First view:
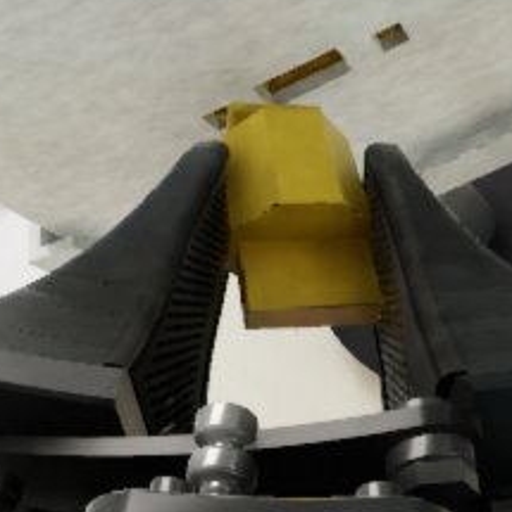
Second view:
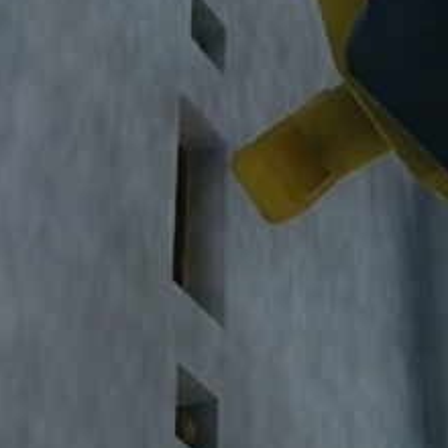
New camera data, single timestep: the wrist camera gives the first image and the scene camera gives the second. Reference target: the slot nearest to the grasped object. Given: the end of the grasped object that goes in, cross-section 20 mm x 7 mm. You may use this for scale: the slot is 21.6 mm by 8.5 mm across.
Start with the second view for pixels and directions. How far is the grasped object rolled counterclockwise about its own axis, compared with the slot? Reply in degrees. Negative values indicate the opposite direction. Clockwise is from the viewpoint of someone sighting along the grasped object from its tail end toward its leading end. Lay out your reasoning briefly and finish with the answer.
Across its leading end, its midline runs from (260, 131) to (307, 198)
Matched to the slot, that would run from (257, 146) to (310, 183)
So it's rolled about 41° clockwise
Final answer: -41

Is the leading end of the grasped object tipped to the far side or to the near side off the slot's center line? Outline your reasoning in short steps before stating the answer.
If it were straight, the grasped object would be seen about 69° from end-on
It's seen about 65° from end-on
Its tail end leans 69 - 65 = 4° to the near side, so its leading end points to the far side
Final answer: Far side

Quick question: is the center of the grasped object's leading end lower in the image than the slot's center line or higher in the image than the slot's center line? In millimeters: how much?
Higher, 1.6 mm

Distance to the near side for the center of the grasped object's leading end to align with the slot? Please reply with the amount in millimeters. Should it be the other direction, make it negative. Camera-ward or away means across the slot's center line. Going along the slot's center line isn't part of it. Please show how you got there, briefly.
The second view: leading end at (283, 165), slot at (203, 206)
The first view: leading end at (273, 114), slot at (303, 80)
Let g be the gap along the axis, d the offset away from the second view's camera, and s the offset downward in the second view
s ≈ -1.6 mm
In the second view it looks 7.7 mm out along the axis: 0.91 g + 0.41 d = 7.7
In the first view it looks -7.7 mm across the axis (right is positive): 0.88 d - 0.47 s = -7.7
Solving: g = 12.8 mm, d = -9.6 mm
Final answer: -9.6

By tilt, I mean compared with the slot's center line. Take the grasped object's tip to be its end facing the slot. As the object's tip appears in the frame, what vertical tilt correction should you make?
Tip tilted up

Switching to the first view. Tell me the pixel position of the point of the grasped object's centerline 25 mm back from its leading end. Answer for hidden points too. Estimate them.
(289, 196)

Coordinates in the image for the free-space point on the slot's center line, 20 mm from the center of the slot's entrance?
(317, 150)

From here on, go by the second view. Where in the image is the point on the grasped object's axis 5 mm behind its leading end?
(331, 137)

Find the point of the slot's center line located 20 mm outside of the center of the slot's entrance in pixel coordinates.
(403, 149)

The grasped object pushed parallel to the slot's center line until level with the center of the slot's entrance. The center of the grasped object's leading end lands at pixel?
(156, 202)

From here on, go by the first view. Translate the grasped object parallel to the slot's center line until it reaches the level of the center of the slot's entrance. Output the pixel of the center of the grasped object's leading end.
(266, 70)
